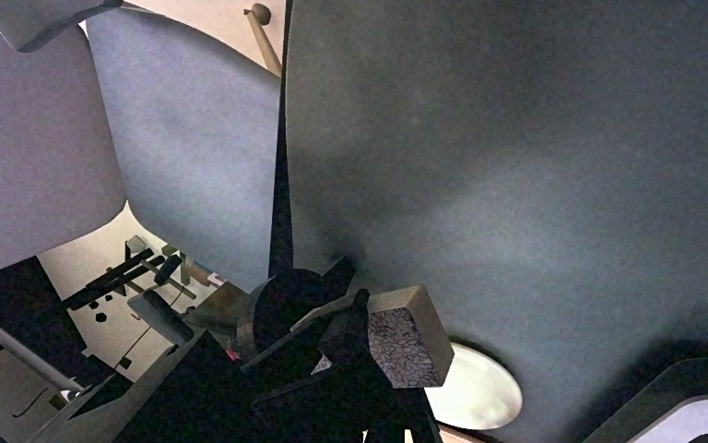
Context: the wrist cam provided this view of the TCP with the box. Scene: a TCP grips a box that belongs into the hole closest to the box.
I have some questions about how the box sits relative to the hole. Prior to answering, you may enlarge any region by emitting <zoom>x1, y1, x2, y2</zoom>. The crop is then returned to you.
<zoom>180, 173, 450, 443</zoom>
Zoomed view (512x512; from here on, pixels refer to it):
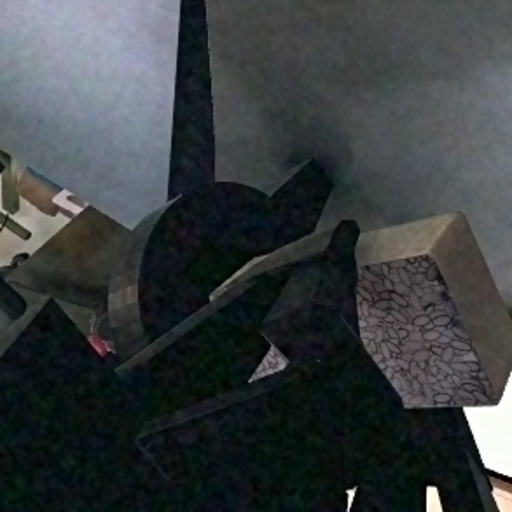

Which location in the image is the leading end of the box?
(256, 331)

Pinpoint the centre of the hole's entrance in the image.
(242, 288)

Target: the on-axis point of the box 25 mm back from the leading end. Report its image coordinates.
(320, 323)

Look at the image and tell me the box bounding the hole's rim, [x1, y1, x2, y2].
[182, 221, 295, 360]

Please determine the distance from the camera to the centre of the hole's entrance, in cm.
20.2 cm

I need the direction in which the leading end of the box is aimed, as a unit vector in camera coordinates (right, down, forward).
[-0.77, 0.31, 0.56]

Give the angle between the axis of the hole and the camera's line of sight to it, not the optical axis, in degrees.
38 degrees

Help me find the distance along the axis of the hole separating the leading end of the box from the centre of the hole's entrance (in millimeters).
8.5 mm

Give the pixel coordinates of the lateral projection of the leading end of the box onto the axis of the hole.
(259, 283)

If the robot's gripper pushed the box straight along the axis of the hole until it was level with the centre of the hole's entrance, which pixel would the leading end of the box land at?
(239, 335)

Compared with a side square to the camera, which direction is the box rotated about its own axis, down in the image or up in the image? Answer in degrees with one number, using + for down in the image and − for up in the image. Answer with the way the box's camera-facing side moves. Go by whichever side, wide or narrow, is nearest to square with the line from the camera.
29

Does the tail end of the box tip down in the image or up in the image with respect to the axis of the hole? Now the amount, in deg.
down, 4 degrees

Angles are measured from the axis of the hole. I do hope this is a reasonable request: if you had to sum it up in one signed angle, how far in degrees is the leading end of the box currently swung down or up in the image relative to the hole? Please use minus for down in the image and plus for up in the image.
+4°

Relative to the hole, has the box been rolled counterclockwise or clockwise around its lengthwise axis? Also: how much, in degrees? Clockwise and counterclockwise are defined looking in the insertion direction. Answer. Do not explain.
clockwise, 14 degrees

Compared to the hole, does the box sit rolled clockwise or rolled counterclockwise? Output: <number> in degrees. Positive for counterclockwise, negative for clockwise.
-14

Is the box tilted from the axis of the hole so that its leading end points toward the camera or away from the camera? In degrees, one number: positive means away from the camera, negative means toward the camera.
-6

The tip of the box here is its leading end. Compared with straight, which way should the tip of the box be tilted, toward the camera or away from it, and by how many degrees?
Away from the camera, 6°

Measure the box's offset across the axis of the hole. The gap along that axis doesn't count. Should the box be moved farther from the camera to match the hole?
Yes

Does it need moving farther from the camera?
Yes.

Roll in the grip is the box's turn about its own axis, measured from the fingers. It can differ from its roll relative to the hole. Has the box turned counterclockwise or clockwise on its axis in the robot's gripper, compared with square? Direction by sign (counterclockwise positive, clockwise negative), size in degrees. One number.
-14
